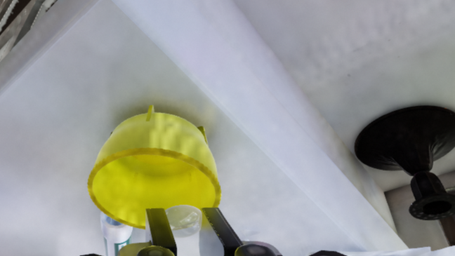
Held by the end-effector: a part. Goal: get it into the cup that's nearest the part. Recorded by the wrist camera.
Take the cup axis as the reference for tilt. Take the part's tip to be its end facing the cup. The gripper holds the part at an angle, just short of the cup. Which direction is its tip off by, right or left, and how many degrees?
Left, 10 degrees

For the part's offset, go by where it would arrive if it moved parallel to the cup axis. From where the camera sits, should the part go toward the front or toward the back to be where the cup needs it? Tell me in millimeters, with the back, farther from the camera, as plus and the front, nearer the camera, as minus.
+3 mm

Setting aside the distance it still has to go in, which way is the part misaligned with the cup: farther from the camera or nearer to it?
Nearer

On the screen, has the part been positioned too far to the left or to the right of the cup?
It has been positioned too far to the right.
